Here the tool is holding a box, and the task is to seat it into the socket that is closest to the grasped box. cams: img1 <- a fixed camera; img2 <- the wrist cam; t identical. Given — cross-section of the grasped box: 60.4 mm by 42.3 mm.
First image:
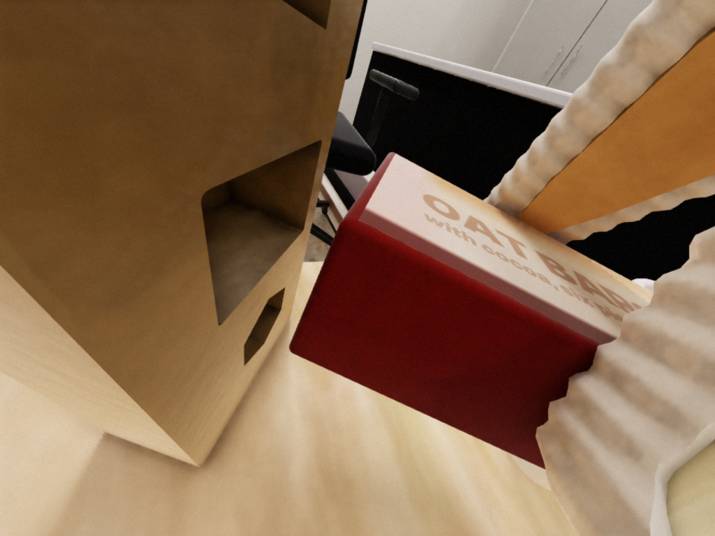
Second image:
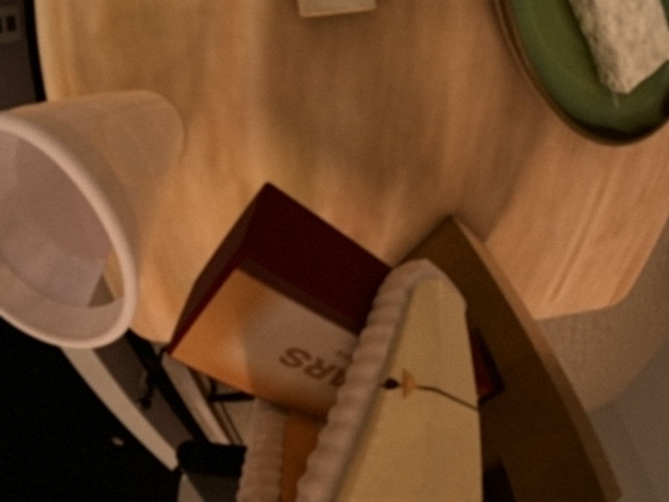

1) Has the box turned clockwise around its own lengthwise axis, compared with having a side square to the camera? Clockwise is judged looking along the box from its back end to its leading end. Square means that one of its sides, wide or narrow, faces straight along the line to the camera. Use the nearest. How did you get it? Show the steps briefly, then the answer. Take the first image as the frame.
Across its leading end, its midline runs from (325, 280) to (375, 169)
Square to the camera, that would run from (316, 295) to (377, 171)
So it's rolled about 32° counterclockwise
Final answer: no

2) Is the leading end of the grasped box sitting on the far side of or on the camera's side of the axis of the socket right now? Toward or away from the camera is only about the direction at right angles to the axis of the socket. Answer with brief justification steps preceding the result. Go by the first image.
The first image: leading end at (345, 235), socket at (277, 221)
The second image: leading end at (432, 384), socket at (448, 385)
Let g be the gap along the axis, d the offset away from the first image's camera, and s the offset downward in the first image
s ≈ -4.3 mm
In the first image it looks 19.5 mm out along the axis: 0.94 g + 0.35 d + 0.01 s = 19.5
In the second image it looks 7.7 mm out along the axis: 0.61 g + 0.77 d + 0.17 s = 7.7
Solving: g = 23.7 mm, d = -7.8 mm
Final answer: camera's side

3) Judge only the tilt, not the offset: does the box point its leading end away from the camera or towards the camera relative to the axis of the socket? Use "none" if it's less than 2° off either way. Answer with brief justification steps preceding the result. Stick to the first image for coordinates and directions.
If it were straight, the box would be seen about 86° from end-on
It's seen about 87° from end-on
Its back end leans 87 - 86 = 1° away from the camera, so its leading end points towards the camera
Final answer: none

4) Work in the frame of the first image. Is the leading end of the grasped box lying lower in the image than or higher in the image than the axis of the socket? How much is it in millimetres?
4.3 mm higher

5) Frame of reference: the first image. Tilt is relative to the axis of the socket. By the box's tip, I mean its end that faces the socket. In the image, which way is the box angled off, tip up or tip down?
Tip up

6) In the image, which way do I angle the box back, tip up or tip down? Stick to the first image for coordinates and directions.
Tip down

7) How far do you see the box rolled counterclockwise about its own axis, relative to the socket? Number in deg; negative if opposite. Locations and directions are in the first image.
-1
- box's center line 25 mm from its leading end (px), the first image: (417, 271)
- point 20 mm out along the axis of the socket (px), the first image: (332, 244)
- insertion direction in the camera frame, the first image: [-0.92, -0.39, -0.04]
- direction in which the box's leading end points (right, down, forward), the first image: [-0.89, -0.44, -0.06]
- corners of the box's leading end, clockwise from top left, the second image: (384, 378), (467, 320), (494, 389), (393, 444)
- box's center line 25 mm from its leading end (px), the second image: (399, 369)
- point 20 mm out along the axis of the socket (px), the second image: (426, 377)
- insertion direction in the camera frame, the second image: [0.78, 0.46, 0.43]
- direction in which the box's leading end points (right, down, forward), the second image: [0.77, 0.51, 0.38]
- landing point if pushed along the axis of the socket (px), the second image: (457, 393)
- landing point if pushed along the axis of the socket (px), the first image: (273, 204)

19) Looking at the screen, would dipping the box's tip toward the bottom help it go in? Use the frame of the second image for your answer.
No

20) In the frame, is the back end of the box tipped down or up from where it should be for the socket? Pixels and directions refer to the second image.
up
